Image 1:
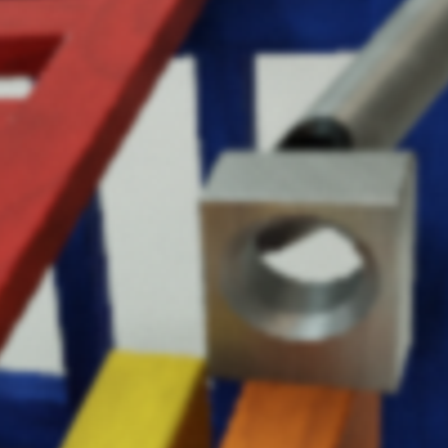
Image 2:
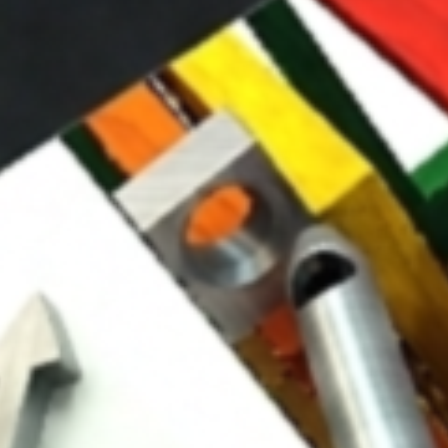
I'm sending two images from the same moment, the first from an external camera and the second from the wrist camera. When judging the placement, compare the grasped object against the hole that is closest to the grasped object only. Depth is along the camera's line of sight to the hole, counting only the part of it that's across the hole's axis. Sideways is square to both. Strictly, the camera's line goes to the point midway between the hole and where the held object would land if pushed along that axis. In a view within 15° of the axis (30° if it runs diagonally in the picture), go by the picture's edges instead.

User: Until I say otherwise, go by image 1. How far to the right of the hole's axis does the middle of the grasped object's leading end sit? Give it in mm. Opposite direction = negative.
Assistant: -3.9
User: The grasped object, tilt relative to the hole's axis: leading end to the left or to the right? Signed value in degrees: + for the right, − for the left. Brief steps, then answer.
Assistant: Leading end at [258, 233]
30 mm back along its center line: [406, 64]
If it were straight, that would be at [323, 80]
The difference has a component of 71.6 px to the right
At about 11.35 px/mm, that's 71.6 / 11.35 = 6.3 mm
Its rear end leans asin(6.3 / 30) = 12° that way, so its leading end points to the left
So: -12
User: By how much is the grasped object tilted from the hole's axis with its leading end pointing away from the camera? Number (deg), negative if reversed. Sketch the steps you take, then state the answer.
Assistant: Leading end at [258, 233]
30 mm back along its center line: [406, 64]
If it were straight, that would be at [323, 80]
The difference has a component of 39.6 px nearer to the camera
At about 9.77 px/mm, that's 39.6 / 9.77 = 4.1 mm
Its rear end leans asin(4.1 / 30) = 8° that way, so its leading end points further from the camera
So: 8
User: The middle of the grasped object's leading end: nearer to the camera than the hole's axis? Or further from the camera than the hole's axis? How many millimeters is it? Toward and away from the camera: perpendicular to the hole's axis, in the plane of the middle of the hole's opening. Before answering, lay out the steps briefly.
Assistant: Image 1: leading end at [258, 233], hole at [315, 228]
Image 2: leading end at [317, 244], hole at [235, 233]
Let g be the gap along the axis, d the offset away from image 1's camera, and s the offset to the right in image 1
s ≈ -3.9 mm
In image 1 it looks -1.6 mm out along the axis: 0.53 g - 0.85 d - 0.02 s = -1.6
In image 2 it looks 5.8 mm out along the axis: 0.58 g + 0.79 d + 0.21 s = 5.8
Solving: g = 4.7 mm, d = 4.9 mm
So: 4.9 mm further
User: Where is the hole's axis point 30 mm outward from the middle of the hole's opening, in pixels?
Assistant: [376, 67]
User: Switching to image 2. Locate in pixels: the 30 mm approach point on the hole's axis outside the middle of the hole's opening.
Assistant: [371, 387]
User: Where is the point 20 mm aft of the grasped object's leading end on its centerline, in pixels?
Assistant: [358, 367]
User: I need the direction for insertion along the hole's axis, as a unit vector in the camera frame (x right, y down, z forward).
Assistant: [-0.46, -0.41, 0.79]
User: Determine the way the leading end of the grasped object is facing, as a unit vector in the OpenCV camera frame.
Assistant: [-0.23, -0.50, 0.83]
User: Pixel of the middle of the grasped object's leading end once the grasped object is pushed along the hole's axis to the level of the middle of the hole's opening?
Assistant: [297, 222]
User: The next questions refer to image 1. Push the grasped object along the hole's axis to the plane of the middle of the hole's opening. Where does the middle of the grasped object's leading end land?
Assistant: [246, 262]
